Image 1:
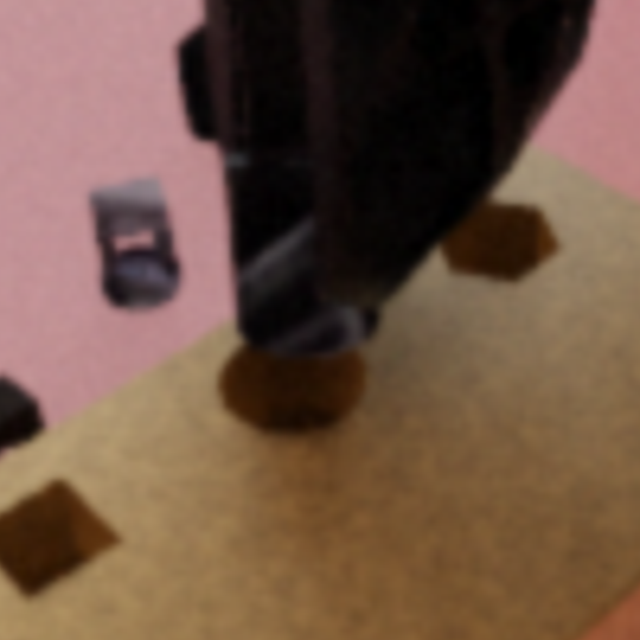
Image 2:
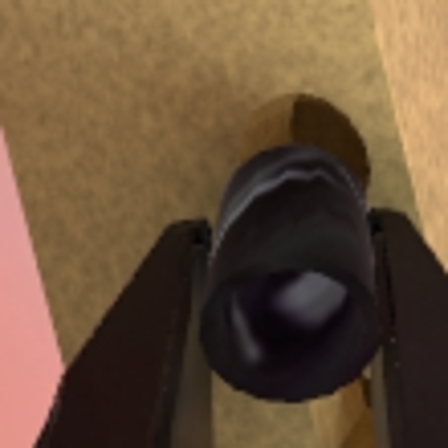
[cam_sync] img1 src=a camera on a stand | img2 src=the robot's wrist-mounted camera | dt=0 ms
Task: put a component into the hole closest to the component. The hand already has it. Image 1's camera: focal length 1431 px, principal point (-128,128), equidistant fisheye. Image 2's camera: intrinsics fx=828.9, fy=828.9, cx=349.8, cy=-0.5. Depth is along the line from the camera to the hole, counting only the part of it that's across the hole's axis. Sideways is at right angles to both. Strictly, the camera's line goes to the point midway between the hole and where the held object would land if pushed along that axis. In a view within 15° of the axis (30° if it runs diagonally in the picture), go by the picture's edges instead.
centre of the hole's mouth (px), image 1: (292,379)
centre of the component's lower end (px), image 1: (310,350)
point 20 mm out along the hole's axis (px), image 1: (280,226)
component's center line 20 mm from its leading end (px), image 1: (296,154)
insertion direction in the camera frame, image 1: [0.24, 0.82, 0.53]
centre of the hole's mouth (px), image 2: (302,163)
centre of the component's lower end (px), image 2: (293,193)
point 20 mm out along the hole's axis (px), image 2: (196,238)
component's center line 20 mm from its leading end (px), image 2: (290,332)
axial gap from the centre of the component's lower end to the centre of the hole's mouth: 2.7 mm
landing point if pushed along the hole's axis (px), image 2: (305,185)
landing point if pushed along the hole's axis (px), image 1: (312,369)
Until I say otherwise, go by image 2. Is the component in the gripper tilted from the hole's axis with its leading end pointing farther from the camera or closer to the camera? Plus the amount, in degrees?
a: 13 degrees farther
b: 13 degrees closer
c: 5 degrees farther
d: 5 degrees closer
a
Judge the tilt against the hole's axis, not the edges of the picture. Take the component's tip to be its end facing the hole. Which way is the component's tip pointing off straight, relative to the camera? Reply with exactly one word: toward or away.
away
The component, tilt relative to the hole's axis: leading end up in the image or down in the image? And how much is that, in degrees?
up, 25 degrees
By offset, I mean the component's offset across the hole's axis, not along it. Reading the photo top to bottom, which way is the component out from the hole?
Toward the bottom
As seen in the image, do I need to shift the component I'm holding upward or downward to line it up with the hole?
upward
